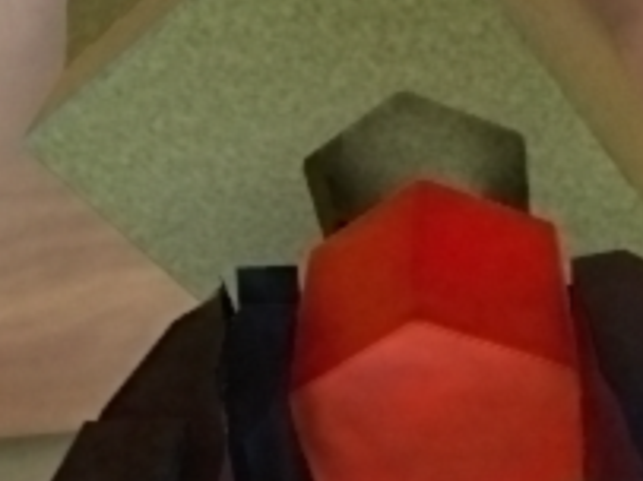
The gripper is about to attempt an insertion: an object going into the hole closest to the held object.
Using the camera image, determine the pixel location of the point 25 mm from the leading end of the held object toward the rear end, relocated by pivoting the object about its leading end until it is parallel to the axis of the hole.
(439, 432)

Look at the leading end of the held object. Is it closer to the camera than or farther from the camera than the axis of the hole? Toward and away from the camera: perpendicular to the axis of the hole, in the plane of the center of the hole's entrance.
closer

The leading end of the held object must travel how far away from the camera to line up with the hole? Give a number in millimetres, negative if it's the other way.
1.9

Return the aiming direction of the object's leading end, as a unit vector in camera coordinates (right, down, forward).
[0.02, -0.68, 0.74]

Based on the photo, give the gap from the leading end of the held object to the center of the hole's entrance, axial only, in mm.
24.4 mm

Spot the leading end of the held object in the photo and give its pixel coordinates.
(440, 293)

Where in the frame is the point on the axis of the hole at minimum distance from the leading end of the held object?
(416, 304)

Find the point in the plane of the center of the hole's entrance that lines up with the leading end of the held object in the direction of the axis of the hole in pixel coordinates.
(440, 191)

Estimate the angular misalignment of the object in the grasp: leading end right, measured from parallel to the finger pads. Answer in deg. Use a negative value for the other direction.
0

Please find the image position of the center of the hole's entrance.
(420, 202)
